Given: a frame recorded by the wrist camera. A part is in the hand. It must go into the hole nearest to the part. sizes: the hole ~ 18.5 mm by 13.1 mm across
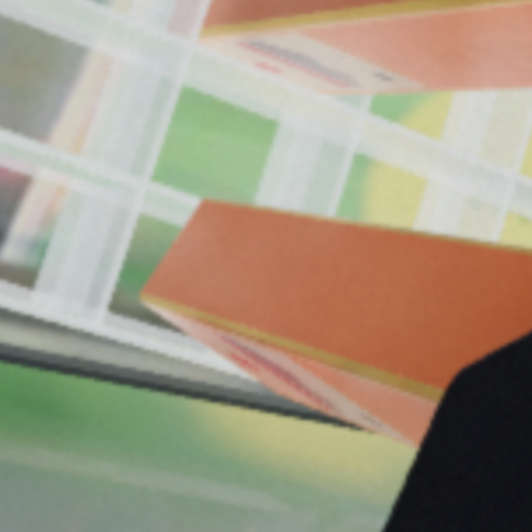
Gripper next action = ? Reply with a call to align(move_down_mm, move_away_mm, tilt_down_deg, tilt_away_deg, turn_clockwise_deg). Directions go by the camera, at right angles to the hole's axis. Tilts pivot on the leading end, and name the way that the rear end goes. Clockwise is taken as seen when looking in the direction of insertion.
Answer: align(-0.3, -0.2, -1, 0, -16)
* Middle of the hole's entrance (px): (213, 286)
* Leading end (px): (242, 296)
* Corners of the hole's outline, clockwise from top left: (147, 190), (316, 249), (276, 376), (102, 325)
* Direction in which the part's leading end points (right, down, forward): [-0.53, -0.04, 0.84]
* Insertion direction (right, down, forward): [-0.54, -0.02, 0.84]
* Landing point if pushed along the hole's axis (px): (214, 289)
